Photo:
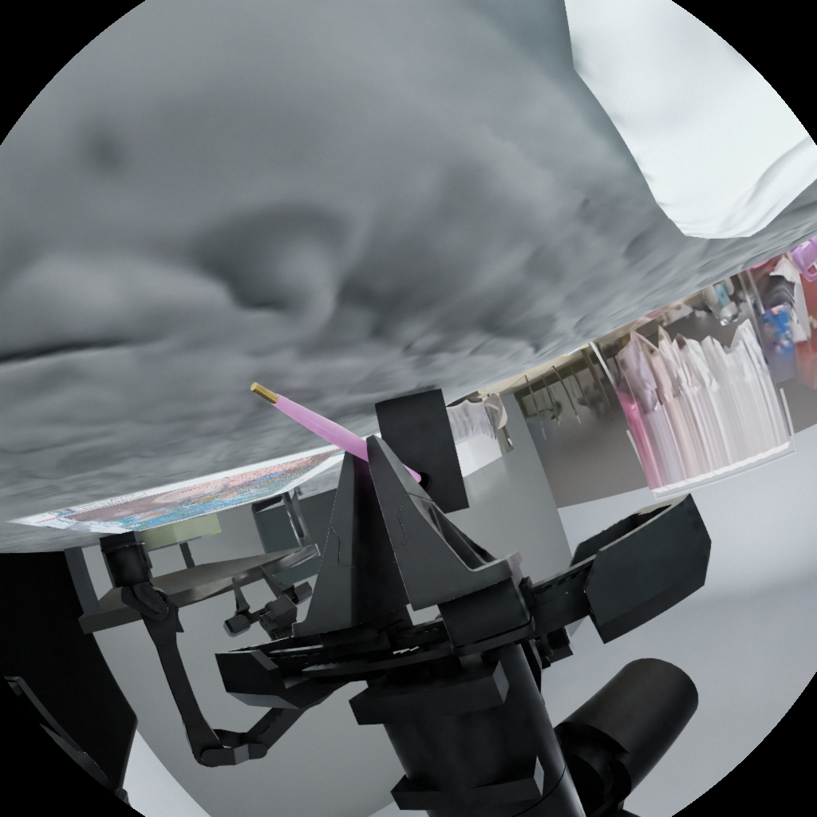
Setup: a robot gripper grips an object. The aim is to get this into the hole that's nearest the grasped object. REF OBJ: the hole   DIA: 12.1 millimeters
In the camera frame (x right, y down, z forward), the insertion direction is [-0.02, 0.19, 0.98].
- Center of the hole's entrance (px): (422, 482)
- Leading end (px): (417, 478)
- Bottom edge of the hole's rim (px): (422, 493)
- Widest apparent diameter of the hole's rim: 21 px
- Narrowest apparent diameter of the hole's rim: 21 px
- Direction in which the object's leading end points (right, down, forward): [0.40, 0.38, 0.84]
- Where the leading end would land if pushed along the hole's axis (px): (417, 478)
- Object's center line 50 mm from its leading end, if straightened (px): (422, 480)
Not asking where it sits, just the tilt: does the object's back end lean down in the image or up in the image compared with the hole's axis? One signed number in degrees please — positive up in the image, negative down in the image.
12
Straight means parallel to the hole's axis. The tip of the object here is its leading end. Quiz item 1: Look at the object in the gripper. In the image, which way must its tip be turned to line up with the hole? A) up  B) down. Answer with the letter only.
A
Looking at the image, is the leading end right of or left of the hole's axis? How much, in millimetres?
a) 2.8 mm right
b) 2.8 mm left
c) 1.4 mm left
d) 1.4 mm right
b
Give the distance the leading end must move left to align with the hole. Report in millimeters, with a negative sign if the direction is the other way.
-2.8
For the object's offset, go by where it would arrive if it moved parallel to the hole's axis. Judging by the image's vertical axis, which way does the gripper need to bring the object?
Down
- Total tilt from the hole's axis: 28°
